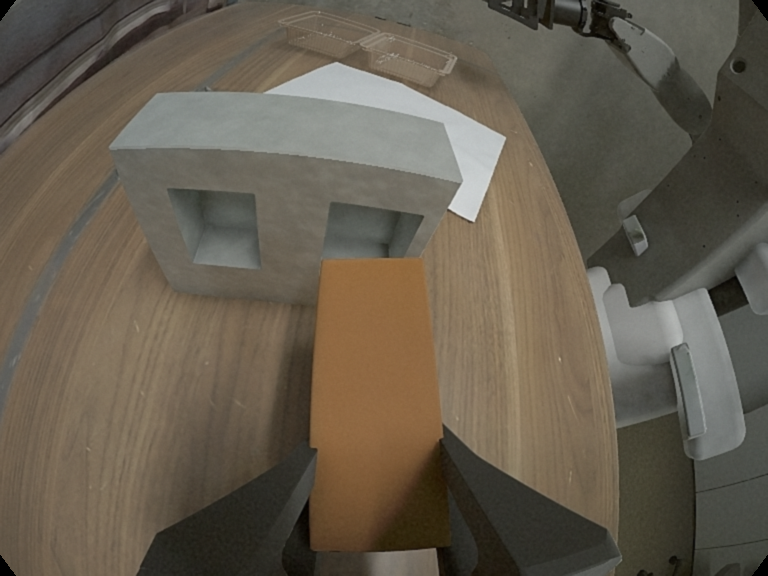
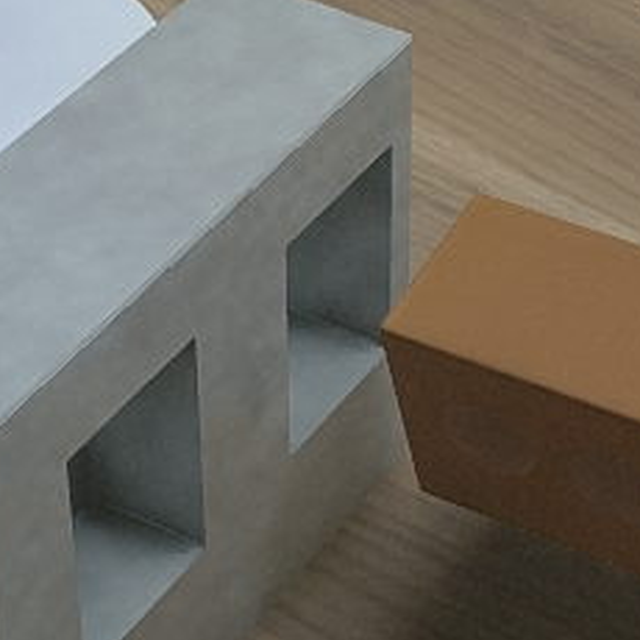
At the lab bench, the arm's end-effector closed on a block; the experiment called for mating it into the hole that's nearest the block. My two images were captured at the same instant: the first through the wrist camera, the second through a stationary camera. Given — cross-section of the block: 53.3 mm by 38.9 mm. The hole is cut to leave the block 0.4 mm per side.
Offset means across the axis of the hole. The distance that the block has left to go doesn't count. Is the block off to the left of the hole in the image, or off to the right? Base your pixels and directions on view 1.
It's off to the right.
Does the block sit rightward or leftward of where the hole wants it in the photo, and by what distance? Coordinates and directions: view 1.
Rightward, 3.1 mm
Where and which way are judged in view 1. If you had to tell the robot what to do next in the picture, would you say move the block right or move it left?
I'd say move it left.
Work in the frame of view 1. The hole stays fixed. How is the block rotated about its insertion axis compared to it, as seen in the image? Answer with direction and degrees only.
counterclockwise 14 degrees
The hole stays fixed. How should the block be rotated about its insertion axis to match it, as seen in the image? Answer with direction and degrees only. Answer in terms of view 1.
clockwise 14 degrees
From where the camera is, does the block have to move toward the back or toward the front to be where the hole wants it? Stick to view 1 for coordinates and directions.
front
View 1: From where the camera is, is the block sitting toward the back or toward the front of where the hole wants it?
back
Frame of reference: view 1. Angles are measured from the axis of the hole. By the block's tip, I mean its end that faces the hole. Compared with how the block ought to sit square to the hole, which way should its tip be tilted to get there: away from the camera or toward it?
Toward it
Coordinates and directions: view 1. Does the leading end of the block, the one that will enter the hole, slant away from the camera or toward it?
away
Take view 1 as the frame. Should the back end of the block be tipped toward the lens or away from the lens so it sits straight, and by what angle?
Away from the lens, 3°
